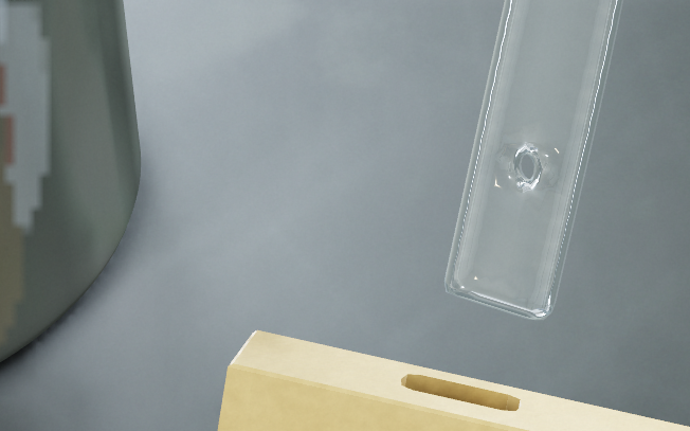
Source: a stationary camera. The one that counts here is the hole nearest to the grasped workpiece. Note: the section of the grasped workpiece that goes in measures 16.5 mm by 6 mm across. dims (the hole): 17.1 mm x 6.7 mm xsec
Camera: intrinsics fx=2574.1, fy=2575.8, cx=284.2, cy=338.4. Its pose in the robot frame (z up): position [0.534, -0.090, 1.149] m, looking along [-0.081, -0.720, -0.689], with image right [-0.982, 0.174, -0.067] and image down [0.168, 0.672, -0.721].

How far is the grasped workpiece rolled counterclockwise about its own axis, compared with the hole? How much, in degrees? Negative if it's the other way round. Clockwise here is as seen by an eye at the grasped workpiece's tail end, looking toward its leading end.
-22
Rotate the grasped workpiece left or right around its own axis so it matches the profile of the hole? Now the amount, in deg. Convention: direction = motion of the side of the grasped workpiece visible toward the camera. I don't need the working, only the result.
right, 22°
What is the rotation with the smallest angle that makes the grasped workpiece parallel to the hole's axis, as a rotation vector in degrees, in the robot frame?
[-4, 2, -1]
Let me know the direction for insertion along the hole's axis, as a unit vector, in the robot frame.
[0.28, 0.35, -0.89]
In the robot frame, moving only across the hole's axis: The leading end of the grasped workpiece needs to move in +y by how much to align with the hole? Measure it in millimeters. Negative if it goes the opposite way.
-0.4
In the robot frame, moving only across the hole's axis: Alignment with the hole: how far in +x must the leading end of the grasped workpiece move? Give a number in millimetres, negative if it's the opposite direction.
+2.4
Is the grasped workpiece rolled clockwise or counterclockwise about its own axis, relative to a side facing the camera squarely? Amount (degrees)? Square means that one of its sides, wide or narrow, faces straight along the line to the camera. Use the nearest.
clockwise, 26°
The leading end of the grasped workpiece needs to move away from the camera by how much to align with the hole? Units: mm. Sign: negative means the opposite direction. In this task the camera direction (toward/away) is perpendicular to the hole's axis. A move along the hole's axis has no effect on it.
-0.6
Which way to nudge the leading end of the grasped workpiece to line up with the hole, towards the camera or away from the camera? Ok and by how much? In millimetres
towards, 0.6 mm
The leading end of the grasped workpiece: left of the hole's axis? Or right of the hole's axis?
right
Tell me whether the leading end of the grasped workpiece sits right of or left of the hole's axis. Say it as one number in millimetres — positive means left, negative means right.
-2.5
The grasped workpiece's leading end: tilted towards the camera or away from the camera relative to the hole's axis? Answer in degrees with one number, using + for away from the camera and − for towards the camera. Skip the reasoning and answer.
-5
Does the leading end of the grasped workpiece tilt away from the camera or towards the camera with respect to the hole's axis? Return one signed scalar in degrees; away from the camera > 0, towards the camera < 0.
-5
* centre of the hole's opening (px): [461, 392]
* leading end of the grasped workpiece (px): [495, 308]
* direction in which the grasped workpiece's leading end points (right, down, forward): [-0.17, 0.95, 0.26]
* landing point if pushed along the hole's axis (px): [478, 394]
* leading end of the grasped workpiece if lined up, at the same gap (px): [477, 305]
